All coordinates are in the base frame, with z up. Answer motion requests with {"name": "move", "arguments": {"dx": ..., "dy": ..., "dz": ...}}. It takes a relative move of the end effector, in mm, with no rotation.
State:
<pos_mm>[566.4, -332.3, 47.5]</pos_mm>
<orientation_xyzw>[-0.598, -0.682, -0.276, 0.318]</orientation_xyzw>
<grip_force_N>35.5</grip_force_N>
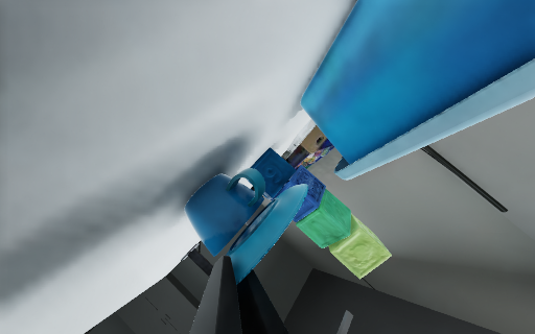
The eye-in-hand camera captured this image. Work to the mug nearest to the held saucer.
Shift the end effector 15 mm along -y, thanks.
{"name": "move", "arguments": {"dx": 0.0, "dy": -15.0, "dz": 0.0}}
